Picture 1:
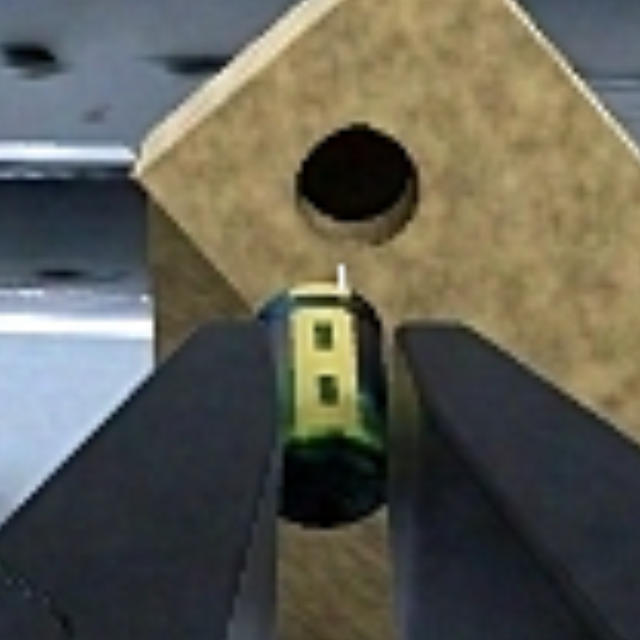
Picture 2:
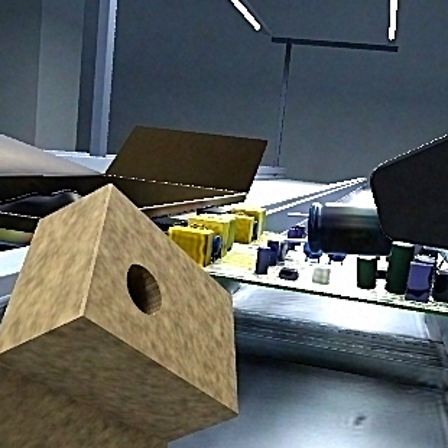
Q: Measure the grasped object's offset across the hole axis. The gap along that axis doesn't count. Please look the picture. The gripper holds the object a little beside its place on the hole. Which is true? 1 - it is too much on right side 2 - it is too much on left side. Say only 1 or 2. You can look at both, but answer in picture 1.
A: 2
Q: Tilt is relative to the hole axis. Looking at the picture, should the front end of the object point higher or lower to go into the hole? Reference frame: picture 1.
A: lower
